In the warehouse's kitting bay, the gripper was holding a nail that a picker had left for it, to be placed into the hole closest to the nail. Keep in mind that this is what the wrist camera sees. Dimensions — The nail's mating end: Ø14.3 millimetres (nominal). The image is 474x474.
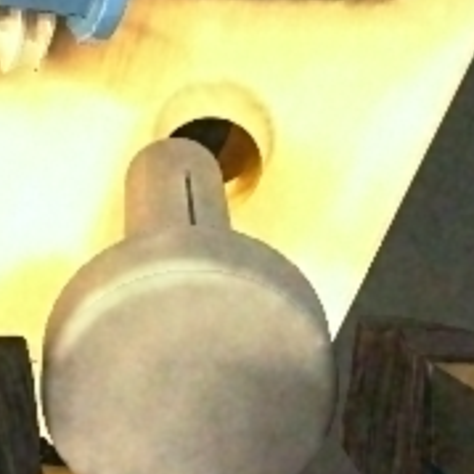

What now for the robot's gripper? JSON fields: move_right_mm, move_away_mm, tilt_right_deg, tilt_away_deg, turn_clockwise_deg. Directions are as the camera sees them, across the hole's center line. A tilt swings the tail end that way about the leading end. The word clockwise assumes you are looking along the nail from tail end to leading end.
{"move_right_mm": 5.4, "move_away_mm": -0.3, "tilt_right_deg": 0, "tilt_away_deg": -5, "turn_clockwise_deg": 0}
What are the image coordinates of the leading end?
(173,181)
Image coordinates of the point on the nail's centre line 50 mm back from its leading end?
(189,376)
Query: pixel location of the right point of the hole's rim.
(262,161)
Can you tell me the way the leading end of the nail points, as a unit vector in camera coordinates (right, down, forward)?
[-0.05, -0.36, 0.93]
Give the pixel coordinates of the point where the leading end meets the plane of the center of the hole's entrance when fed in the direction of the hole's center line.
(172,172)
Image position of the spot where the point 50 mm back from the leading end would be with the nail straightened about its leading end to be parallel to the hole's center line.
(184,344)
